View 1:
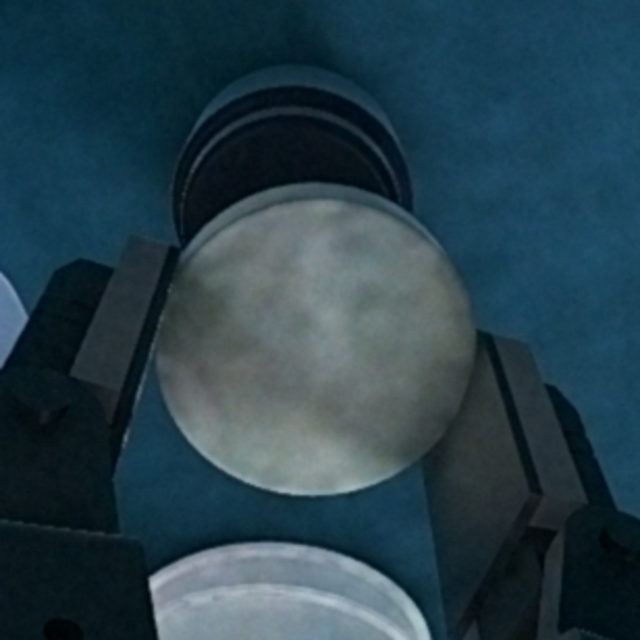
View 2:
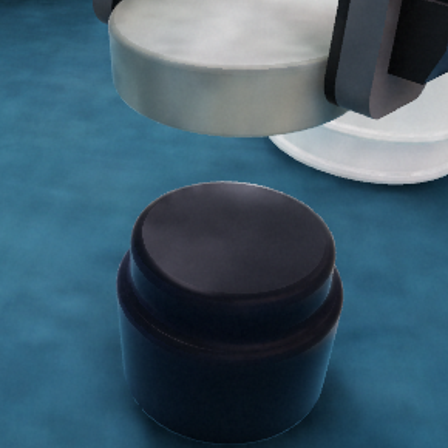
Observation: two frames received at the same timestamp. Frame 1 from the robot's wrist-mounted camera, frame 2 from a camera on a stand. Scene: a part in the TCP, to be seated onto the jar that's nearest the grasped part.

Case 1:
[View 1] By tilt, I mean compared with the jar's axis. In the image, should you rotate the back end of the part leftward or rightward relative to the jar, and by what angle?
Leftward, 2°

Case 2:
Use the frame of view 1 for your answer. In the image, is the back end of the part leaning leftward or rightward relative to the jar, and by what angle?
Rightward, 2°

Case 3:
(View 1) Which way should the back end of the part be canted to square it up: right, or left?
It should be canted left.

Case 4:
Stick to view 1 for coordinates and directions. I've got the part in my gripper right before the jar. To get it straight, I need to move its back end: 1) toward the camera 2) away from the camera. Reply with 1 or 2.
2

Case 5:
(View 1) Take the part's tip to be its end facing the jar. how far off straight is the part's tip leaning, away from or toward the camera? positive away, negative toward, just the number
+5°

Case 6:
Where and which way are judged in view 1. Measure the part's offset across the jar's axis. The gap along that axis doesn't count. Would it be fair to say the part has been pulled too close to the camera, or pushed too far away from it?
pushed

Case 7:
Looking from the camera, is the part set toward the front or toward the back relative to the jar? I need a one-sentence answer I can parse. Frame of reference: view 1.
It is set toward the back.

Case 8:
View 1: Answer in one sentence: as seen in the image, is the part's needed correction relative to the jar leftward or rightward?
Its needed correction is leftward.

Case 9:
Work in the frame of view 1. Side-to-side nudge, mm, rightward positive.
-3 mm
